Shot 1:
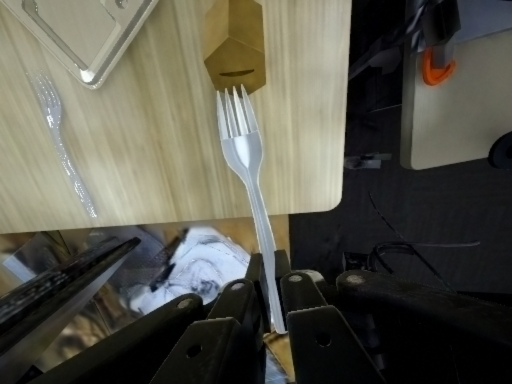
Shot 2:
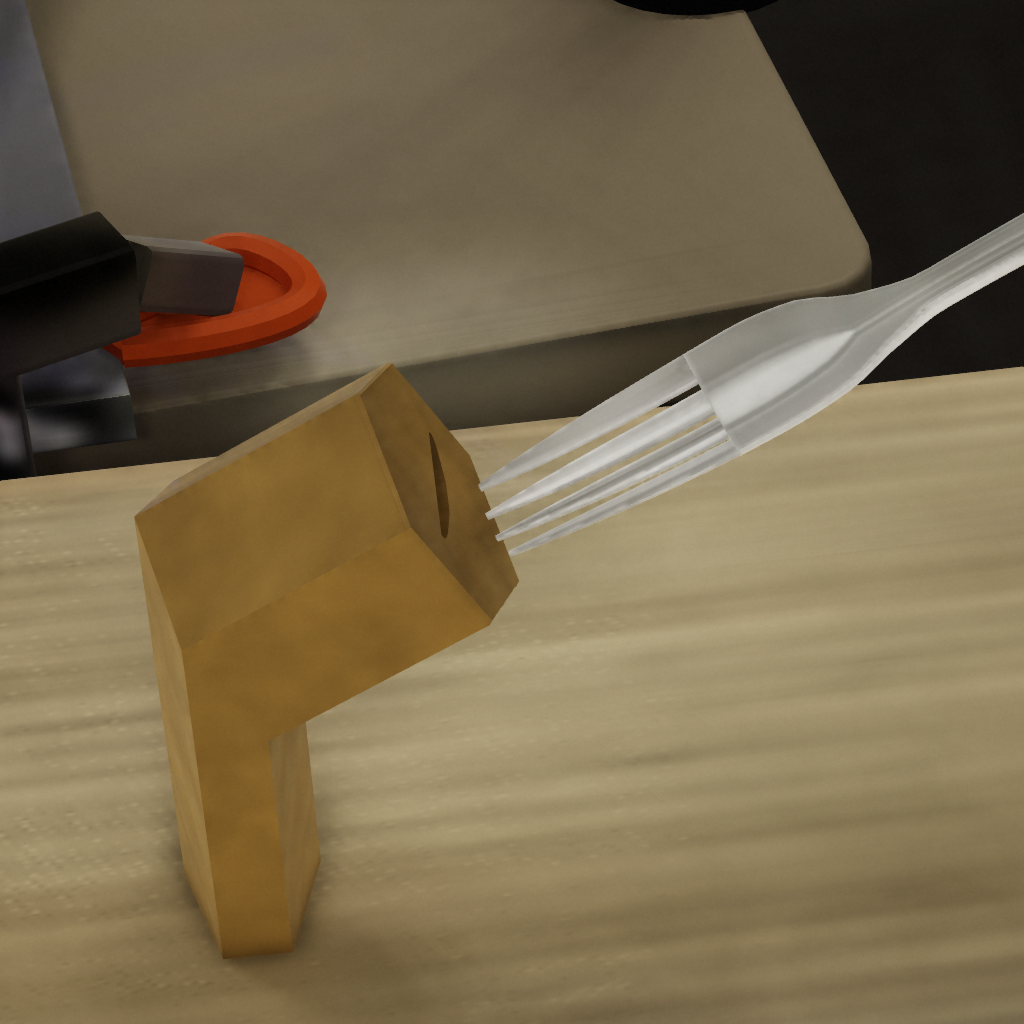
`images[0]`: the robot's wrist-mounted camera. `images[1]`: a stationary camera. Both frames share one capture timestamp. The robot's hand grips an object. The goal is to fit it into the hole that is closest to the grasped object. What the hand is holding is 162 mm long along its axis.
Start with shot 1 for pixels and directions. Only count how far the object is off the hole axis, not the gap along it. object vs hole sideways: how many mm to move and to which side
5.0 mm, right

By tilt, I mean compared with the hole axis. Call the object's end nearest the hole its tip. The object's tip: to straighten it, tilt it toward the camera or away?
Away, by 6°.

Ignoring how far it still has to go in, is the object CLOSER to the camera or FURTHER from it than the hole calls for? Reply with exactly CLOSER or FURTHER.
FURTHER

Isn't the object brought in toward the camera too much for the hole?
No

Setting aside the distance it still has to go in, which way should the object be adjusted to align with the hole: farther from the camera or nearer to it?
Nearer

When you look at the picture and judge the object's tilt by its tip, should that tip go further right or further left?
The tip should go further right.
